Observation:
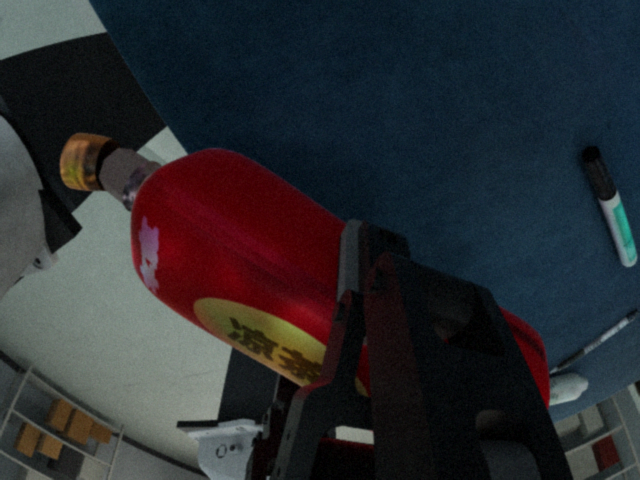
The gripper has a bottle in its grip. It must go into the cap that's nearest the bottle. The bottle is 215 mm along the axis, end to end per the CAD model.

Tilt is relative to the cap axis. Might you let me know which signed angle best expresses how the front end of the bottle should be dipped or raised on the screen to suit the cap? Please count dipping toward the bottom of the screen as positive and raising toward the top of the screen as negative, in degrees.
+18°

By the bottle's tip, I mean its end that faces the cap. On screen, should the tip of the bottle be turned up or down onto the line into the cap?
down

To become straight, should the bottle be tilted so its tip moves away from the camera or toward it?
It should be tilted so its tip moves toward the camera.

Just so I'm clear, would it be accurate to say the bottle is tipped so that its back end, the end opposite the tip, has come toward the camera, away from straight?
Yes
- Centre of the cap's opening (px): [109, 165]
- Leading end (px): [117, 169]
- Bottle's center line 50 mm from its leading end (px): [182, 215]
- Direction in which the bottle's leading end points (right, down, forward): [-0.85, -0.51, 0.13]
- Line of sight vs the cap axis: 58 degrees
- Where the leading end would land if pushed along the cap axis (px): [108, 167]
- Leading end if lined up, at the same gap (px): [118, 166]
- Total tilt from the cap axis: 25 degrees
